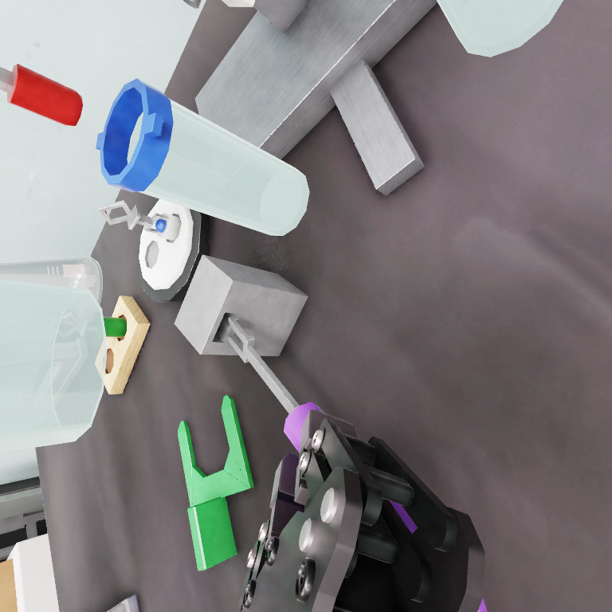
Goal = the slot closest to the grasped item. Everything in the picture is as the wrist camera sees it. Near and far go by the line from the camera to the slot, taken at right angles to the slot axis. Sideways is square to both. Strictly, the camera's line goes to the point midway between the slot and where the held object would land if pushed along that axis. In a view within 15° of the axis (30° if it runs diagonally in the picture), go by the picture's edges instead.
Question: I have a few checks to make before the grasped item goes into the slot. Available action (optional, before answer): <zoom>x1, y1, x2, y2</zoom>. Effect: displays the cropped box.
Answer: <zoom>190, 290, 300, 400</zoom>
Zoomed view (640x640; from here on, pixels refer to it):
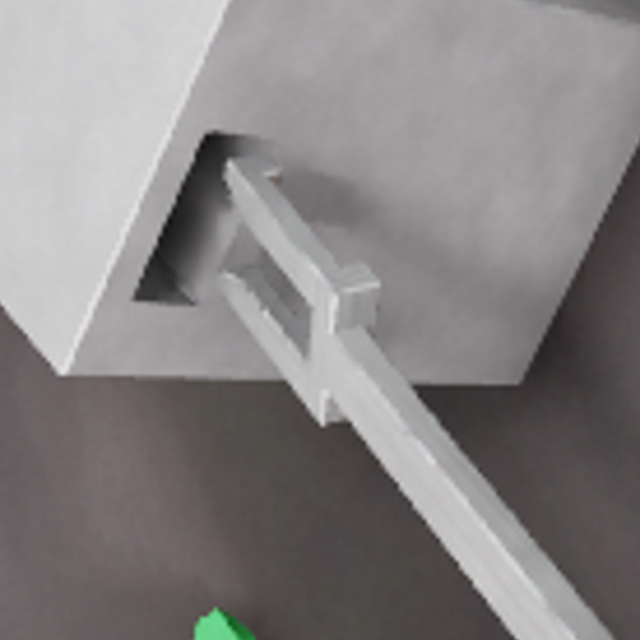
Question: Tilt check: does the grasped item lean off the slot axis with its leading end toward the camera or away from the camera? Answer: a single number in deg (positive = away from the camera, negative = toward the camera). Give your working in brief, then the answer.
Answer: If it were straight, the grasped item would be seen about 46° from end-on
It's seen about 42° from end-on
Its tail end leans 46 - 42 = 4° toward the camera, so its leading end points away from the camera
Answer: 4
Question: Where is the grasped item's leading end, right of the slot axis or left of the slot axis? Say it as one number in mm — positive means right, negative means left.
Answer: 2.4
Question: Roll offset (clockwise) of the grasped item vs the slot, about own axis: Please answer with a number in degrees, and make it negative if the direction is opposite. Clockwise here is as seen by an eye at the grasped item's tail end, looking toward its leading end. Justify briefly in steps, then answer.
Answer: Across its leading end, its midline runs from [220, 224] to [262, 215]
Matched to the slot, that would run from [222, 216] to [260, 222]
So it's rolled about 22° counterclockwise
Answer: -22
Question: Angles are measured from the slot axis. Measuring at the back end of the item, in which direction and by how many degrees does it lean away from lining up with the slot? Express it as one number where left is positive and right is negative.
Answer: +5°
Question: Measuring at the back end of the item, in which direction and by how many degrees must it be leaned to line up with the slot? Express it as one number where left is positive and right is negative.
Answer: -5°
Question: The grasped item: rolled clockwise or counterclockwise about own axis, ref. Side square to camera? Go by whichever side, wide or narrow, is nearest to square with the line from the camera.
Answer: Clockwise
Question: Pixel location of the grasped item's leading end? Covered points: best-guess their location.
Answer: [241, 219]
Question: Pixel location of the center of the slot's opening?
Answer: [204, 220]
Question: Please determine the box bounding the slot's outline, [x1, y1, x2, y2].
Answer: [129, 130, 277, 306]
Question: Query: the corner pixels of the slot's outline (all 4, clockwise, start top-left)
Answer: [205, 130], [277, 139], [202, 306], [129, 302]
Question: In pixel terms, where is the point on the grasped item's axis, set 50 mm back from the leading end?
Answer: [514, 565]
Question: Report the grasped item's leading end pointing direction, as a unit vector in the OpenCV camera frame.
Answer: [-0.55, -0.48, 0.68]
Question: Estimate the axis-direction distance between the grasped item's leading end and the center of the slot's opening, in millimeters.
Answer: 3.2 mm
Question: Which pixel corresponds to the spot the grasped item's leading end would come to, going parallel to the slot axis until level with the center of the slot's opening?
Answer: [223, 202]
